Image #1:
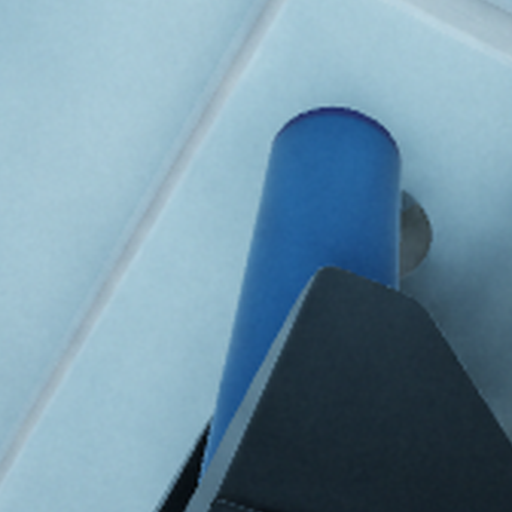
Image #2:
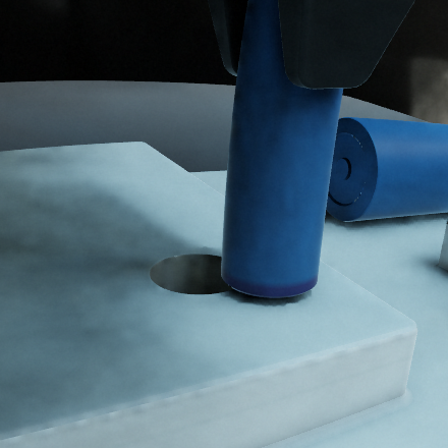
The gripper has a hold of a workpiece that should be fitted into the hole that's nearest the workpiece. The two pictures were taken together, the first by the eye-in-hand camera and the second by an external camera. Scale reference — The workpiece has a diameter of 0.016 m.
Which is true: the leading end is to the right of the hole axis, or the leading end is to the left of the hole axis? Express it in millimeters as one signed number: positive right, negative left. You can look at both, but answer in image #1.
-4.4

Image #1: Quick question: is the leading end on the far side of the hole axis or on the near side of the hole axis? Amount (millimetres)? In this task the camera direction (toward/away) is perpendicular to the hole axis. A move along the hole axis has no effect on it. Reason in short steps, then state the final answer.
Image #1: leading end at [335, 160], hole at [364, 234]
Image #2: leading end at [269, 278], hole at [198, 272]
Let g be the gap along the axis, d the offset away from image #1's camera, and s the offset to the right in image #1
s ≈ -4.4 mm
In image #1 it looks -8.5 mm out along the axis: 0.63 g + 0.78 d + 0.02 s = -8.5
In image #2 it looks -0.8 mm out along the axis: 0.92 g + 0.27 d - 0.3 s = -0.8
Solving: g = 1.1 mm, d = -11.7 mm
Final answer: 11.7 mm to the near side
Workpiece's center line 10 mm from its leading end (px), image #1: [329, 212]
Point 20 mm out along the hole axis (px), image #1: [357, 350]
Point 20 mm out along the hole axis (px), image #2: [204, 154]
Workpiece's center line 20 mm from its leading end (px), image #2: [280, 157]
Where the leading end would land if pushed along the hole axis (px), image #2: [268, 284]
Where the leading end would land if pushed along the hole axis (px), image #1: [336, 154]
